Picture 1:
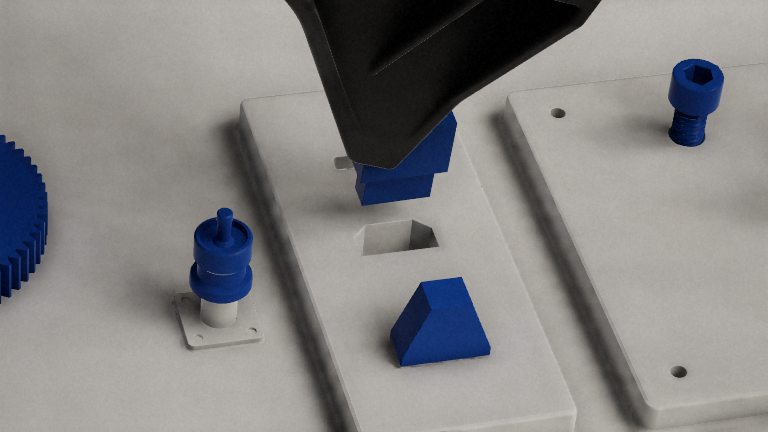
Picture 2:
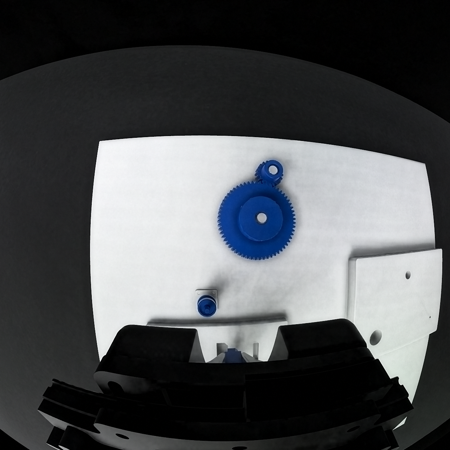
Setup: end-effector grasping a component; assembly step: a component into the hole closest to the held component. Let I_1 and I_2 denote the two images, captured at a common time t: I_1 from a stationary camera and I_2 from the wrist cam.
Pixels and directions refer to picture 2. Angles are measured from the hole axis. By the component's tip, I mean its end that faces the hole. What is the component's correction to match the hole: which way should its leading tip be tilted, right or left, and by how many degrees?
Left, 6 degrees
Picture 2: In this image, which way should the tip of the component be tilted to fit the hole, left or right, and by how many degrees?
Left, 6 degrees
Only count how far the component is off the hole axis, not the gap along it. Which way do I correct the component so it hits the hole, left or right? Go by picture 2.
left
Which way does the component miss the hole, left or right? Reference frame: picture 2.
right
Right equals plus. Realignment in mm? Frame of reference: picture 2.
-7.0 mm
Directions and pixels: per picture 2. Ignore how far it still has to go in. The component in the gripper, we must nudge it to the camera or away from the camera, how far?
To the camera, 1.7 mm.
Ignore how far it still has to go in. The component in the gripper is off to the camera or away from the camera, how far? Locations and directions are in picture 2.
Away from the camera, 1.7 mm.
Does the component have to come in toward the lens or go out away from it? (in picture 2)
in
